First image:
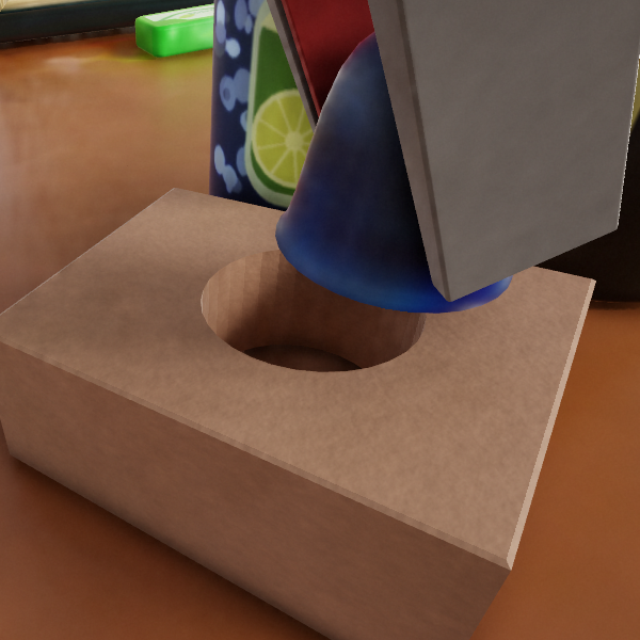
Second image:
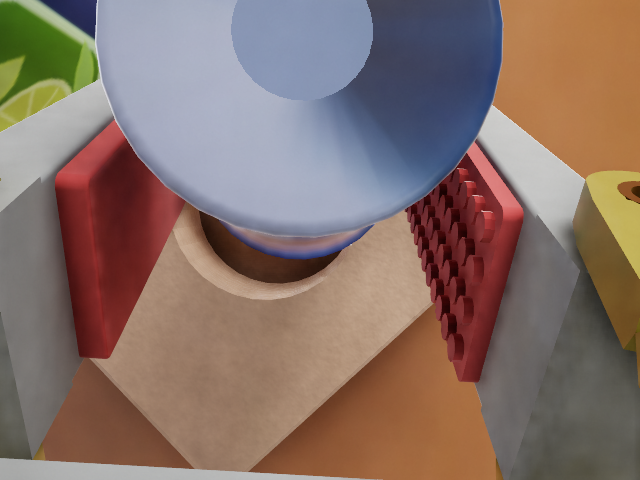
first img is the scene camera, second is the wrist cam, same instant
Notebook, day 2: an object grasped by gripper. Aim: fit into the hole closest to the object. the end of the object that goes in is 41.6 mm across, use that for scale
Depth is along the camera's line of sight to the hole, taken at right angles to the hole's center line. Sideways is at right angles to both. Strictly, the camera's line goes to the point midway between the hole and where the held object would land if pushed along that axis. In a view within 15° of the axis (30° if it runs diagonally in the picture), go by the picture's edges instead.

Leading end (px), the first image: (388, 243)
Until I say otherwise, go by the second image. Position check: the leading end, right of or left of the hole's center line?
Right
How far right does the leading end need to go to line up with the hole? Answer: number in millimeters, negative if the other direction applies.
-9.4
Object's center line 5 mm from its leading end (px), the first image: (397, 220)
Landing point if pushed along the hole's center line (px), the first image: (371, 319)
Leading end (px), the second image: (298, 159)
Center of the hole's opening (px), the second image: (264, 204)
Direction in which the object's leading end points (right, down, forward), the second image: [-0.04, 0.01, 1.00]
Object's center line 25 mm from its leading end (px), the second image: (299, 136)
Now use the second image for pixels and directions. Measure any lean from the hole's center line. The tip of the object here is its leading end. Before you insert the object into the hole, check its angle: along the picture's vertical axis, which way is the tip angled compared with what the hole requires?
Down
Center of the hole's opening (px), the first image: (308, 302)
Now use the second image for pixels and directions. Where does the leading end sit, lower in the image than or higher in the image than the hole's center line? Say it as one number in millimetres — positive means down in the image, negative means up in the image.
-9.3
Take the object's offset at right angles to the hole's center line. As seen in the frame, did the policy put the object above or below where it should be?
Above
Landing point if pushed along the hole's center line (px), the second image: (303, 165)
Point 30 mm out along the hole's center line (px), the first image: (328, 169)
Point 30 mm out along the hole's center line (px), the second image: (244, 203)
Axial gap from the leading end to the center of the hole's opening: 17.6 mm
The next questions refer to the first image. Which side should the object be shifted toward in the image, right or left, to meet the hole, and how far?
Left, 12.8 mm
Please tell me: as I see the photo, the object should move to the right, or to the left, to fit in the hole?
To the left
